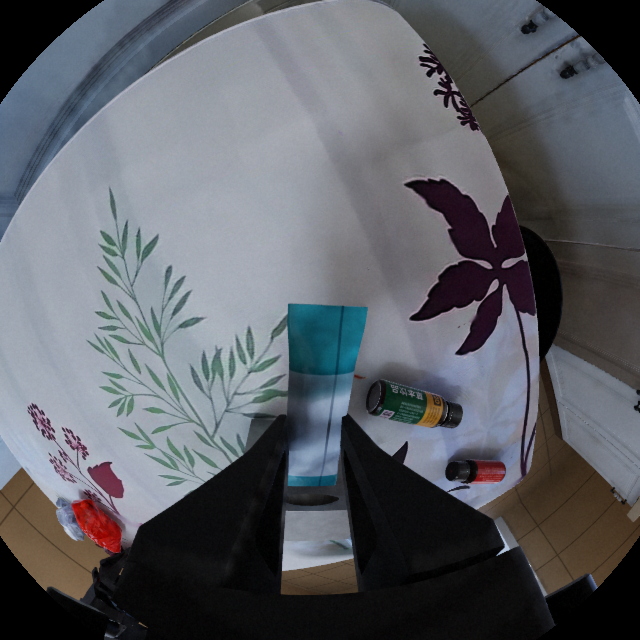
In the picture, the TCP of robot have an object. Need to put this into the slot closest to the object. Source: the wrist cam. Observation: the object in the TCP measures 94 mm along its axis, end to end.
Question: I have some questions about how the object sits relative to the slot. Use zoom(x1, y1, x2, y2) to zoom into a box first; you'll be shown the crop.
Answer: zoom(220, 310, 440, 530)
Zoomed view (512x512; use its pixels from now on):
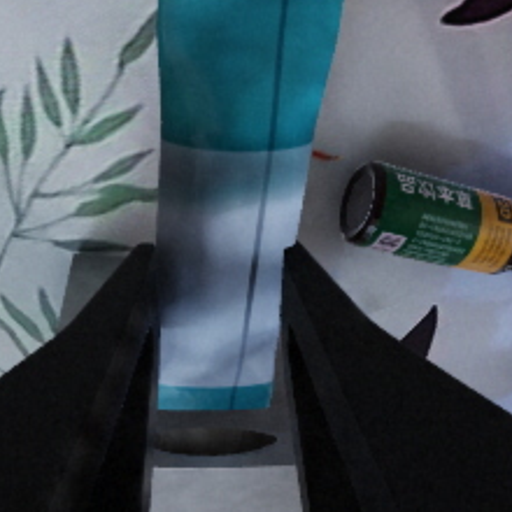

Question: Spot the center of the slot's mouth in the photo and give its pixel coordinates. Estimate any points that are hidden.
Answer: (208, 441)

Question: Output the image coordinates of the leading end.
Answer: (209, 408)

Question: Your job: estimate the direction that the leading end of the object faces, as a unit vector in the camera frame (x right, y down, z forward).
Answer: [-0.08, 0.93, 0.35]

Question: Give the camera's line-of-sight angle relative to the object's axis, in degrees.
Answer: 34.0 degrees

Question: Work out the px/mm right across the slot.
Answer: 4.5

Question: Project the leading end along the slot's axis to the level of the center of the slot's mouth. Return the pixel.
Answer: (207, 431)

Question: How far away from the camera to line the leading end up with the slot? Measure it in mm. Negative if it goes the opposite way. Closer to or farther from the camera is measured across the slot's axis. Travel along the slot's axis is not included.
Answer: -3

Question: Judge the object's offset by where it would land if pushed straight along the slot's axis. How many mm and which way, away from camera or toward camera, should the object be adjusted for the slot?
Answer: 3 mm toward the camera.

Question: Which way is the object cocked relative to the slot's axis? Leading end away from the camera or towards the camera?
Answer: away

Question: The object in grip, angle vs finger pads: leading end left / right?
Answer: left
